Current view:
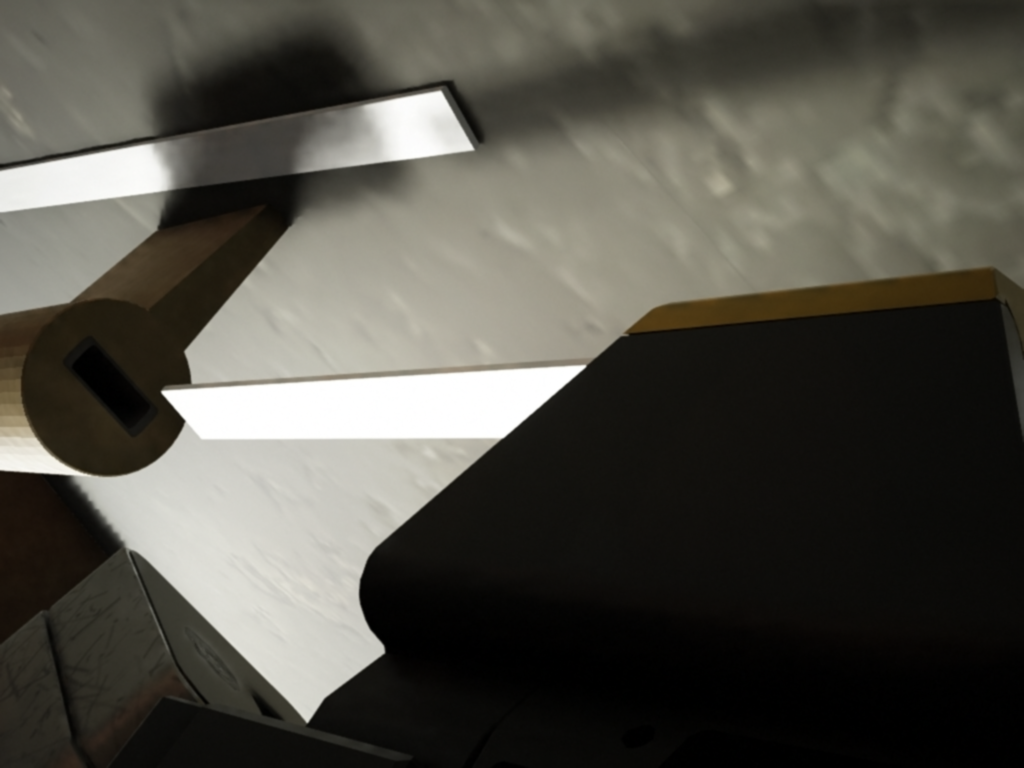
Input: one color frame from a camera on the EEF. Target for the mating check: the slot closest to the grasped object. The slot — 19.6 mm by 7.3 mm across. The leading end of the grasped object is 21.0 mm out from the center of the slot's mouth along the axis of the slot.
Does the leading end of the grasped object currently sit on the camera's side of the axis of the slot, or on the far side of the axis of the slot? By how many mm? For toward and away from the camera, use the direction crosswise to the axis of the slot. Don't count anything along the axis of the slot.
6 mm to the far side
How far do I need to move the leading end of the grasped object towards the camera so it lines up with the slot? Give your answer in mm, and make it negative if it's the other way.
6
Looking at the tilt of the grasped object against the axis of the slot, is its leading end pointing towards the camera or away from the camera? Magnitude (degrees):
1° towards
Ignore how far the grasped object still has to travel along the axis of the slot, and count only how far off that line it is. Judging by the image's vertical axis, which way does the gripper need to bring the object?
Up
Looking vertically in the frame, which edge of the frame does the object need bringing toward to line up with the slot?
The top edge
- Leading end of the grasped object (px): [184, 412]
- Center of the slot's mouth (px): [111, 387]
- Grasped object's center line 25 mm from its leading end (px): [250, 410]
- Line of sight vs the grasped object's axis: 30°
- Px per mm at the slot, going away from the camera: 4.3
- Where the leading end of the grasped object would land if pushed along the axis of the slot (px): [138, 413]
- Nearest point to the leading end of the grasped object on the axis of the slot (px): [157, 384]
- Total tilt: 1°
